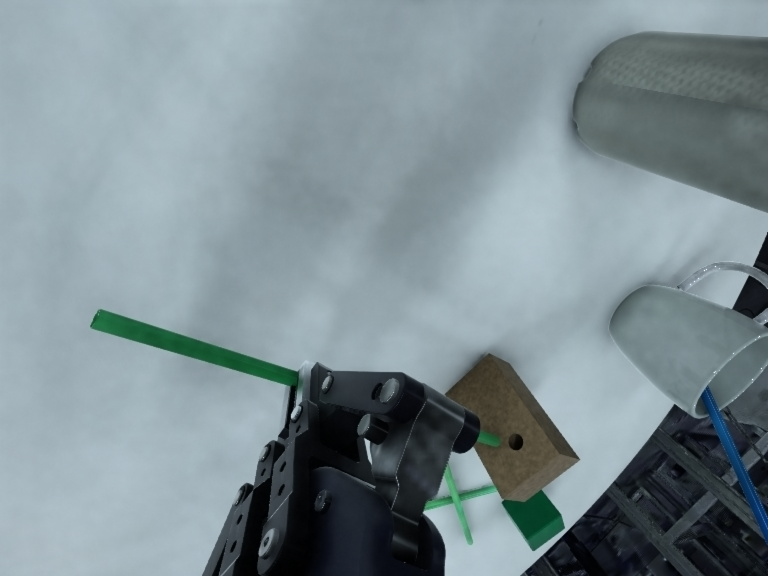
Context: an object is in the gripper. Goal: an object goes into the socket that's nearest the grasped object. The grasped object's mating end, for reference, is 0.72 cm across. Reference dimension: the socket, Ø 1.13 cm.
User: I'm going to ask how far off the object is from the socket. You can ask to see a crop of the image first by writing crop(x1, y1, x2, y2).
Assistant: crop(460, 400, 560, 500)
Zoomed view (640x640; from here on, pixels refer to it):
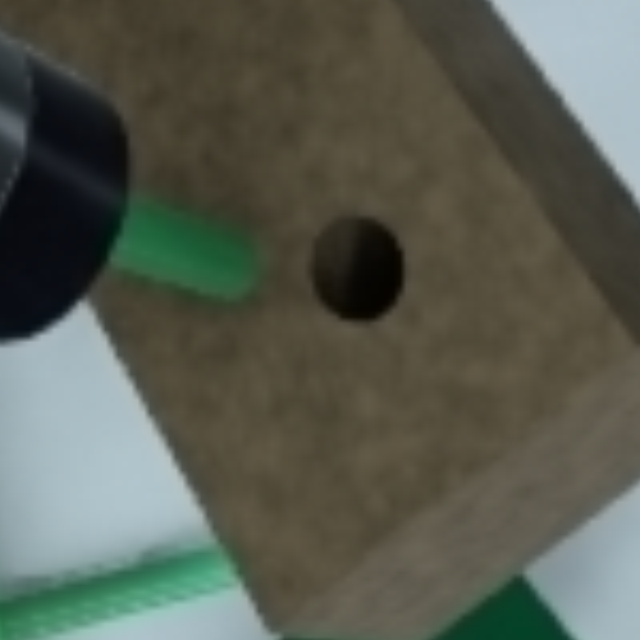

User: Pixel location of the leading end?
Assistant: (229, 263)

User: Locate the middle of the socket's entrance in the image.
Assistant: (356, 268)

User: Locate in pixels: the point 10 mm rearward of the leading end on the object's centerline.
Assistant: (179, 248)

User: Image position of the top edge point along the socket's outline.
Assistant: (365, 215)

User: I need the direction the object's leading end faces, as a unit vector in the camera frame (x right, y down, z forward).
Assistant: [0.70, 0.38, 0.60]

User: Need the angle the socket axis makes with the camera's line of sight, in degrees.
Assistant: 29

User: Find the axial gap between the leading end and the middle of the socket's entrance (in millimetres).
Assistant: 9.9

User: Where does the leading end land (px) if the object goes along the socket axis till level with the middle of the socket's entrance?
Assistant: (276, 276)

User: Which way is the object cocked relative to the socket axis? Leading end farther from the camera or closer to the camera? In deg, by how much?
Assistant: 1° closer

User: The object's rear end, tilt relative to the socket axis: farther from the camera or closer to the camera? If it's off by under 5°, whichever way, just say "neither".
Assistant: neither

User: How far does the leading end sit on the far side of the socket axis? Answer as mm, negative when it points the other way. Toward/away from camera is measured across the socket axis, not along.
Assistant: 9.3

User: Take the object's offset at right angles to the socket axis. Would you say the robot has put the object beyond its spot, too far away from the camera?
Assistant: Yes

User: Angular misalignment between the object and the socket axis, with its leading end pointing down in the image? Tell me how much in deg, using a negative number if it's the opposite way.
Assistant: 1

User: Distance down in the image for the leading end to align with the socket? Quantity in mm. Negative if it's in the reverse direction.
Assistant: -3.2

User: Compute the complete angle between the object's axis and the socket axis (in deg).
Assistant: 1
